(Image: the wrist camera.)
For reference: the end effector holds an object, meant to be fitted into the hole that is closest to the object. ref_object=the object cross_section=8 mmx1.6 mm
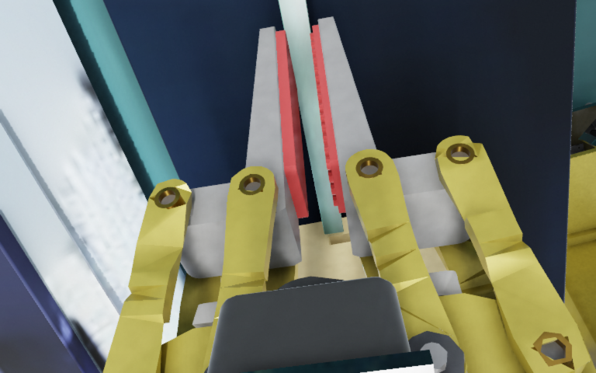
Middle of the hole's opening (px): [341, 238]
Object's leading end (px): [334, 232]
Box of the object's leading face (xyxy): [324, 229, 344, 234]
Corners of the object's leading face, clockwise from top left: [324, 232], [343, 229], [344, 232], [324, 234]
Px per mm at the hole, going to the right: 2.5
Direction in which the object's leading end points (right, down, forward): [0.17, 0.76, 0.63]
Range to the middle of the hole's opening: 22.3 cm
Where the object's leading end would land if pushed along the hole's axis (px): [334, 233]
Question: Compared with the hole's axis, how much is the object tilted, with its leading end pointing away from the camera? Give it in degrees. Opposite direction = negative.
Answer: -11.3
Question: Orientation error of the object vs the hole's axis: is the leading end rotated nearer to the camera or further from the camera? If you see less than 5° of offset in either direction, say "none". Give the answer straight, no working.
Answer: Nearer
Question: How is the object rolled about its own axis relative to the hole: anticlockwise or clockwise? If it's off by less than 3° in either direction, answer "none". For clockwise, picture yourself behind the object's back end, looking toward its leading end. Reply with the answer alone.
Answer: none
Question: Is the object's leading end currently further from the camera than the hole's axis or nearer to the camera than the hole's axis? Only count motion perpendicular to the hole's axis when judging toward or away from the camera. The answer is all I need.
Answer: Further
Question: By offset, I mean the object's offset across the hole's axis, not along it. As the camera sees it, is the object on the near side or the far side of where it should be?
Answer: the far side
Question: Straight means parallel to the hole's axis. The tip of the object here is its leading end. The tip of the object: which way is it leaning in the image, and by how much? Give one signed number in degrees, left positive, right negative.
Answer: 5.6°
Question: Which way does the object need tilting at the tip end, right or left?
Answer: Right
